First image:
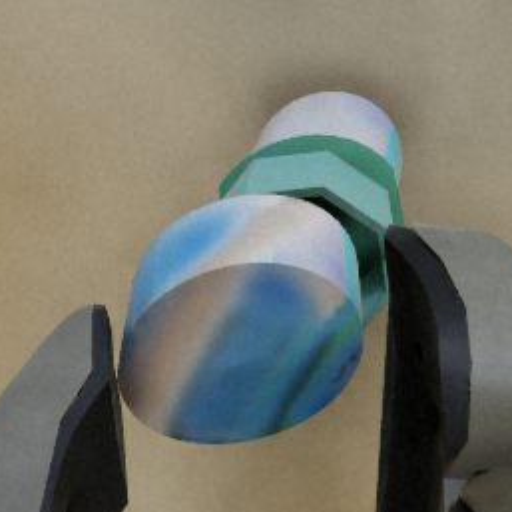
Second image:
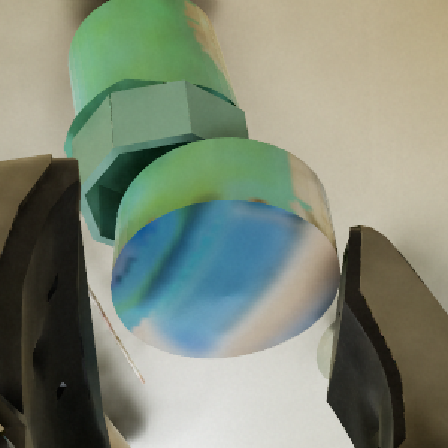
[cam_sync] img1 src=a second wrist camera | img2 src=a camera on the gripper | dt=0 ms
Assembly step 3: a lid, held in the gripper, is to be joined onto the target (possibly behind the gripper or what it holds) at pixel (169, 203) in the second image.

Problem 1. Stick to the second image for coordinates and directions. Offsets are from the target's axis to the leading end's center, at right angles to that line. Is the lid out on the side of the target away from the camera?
Yes
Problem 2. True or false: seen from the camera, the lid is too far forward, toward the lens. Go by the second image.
False
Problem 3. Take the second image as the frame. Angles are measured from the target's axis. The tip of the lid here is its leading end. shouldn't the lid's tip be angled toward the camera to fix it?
yes
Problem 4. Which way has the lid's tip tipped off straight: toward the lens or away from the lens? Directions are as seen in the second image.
Away from the lens, by 10.4°.
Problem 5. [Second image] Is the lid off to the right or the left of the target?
It's off to the right.
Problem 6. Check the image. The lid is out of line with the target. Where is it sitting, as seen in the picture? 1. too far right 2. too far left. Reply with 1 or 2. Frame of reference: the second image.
1
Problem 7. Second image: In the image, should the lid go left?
Yes
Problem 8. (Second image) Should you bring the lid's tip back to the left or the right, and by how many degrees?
The left, 7.1°
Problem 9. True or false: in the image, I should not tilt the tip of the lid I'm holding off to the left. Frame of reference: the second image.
False
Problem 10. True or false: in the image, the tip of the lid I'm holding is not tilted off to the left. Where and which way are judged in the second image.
True
